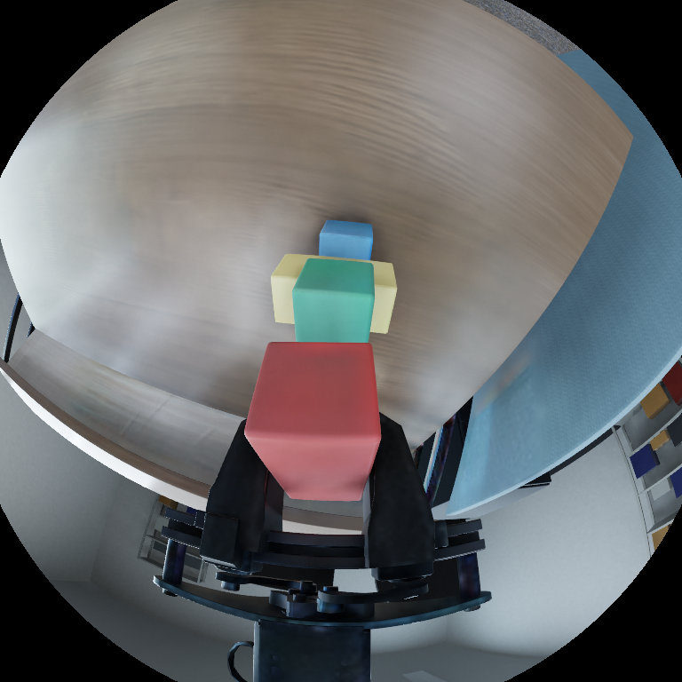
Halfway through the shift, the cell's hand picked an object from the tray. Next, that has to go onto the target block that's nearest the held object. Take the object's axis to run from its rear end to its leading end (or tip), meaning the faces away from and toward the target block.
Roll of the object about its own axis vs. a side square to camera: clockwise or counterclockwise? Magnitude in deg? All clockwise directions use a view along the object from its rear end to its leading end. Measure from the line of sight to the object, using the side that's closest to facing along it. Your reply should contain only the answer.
Counterclockwise, 5°
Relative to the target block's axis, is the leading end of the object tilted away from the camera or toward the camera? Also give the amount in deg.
Toward, 1°
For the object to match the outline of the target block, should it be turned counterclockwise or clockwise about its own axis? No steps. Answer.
Clockwise
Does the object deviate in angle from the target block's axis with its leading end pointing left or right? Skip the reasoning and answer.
Left
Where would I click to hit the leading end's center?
[324, 402]
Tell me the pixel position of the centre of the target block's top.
[330, 355]
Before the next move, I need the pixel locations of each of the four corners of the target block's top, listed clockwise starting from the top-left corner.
[290, 289], [376, 296], [359, 400], [300, 394]
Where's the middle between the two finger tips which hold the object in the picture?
[322, 438]
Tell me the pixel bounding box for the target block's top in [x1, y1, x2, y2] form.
[290, 289, 376, 400]
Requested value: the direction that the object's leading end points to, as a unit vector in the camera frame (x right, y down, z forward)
[0.01, -0.68, 0.73]
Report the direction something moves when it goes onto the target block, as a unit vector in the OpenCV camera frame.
[0.09, -0.66, 0.74]
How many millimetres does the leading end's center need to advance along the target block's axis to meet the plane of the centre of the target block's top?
24.4 mm
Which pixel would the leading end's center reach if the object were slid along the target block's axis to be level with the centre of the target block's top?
[331, 355]
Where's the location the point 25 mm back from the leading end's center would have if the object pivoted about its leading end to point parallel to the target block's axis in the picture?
[314, 466]
